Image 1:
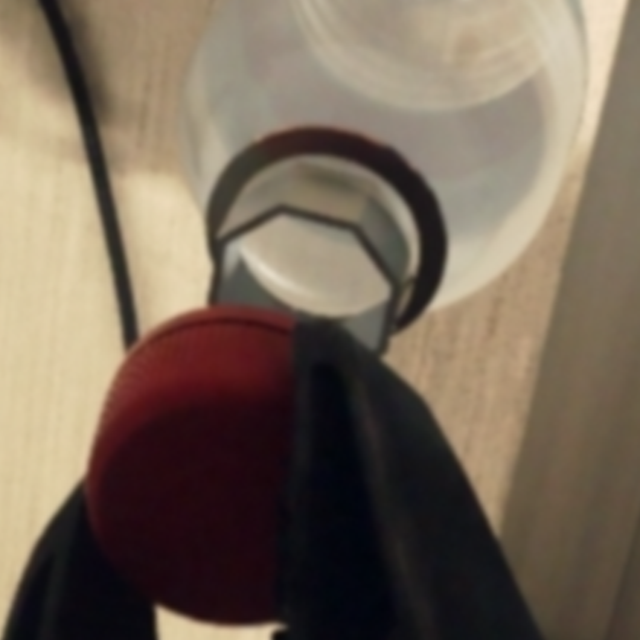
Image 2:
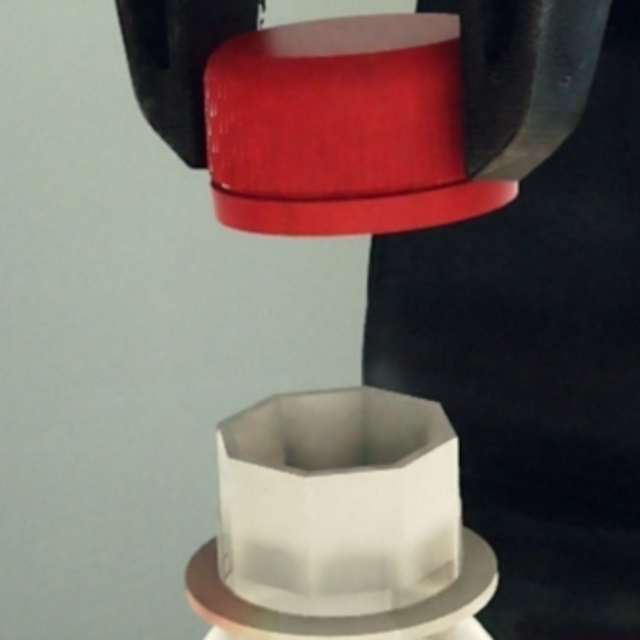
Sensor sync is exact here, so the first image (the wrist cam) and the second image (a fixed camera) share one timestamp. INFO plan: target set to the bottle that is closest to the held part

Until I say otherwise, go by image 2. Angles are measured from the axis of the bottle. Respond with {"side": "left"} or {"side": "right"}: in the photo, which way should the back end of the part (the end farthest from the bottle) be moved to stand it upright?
{"side": "right"}
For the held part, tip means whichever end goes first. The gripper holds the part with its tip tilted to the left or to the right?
The tip is tilted to the right.
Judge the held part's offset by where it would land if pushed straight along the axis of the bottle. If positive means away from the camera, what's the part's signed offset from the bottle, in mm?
-1 mm
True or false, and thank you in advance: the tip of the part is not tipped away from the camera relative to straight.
True
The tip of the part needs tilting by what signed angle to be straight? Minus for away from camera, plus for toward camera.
-6°
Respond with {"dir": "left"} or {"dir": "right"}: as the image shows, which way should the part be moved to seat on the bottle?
{"dir": "left"}
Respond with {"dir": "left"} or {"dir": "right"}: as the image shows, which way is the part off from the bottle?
{"dir": "right"}
